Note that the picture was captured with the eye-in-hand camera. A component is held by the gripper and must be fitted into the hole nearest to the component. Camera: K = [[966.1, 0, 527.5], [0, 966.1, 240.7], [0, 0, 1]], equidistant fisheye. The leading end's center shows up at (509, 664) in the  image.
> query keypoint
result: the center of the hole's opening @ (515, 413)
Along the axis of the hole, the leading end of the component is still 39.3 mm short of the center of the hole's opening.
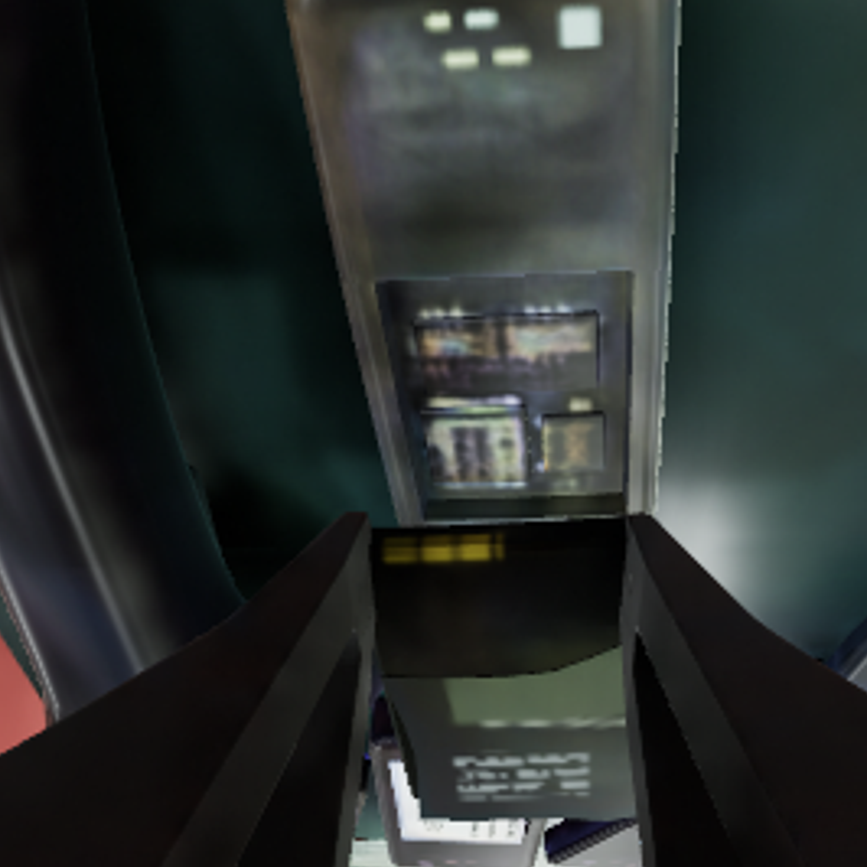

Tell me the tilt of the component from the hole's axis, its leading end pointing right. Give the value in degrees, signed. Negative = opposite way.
0
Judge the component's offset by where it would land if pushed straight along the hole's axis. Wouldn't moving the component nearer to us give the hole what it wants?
Yes
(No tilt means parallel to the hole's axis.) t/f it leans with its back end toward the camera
true
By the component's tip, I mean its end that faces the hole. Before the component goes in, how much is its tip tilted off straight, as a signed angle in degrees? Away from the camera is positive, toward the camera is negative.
+14°
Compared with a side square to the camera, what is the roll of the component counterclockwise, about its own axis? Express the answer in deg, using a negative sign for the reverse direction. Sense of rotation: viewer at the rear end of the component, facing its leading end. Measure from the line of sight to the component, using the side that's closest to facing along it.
5
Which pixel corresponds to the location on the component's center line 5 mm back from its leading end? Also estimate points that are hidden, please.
(508, 690)
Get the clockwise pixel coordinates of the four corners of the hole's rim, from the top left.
(371, 281), (635, 269), (628, 514), (422, 521)
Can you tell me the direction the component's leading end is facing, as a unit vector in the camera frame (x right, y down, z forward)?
[-0.01, -0.38, 0.92]
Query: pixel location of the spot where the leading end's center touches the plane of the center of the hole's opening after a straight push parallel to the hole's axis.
(510, 452)
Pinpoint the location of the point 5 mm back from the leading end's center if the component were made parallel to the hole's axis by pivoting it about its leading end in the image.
(509, 695)
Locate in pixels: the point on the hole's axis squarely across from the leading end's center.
(514, 630)
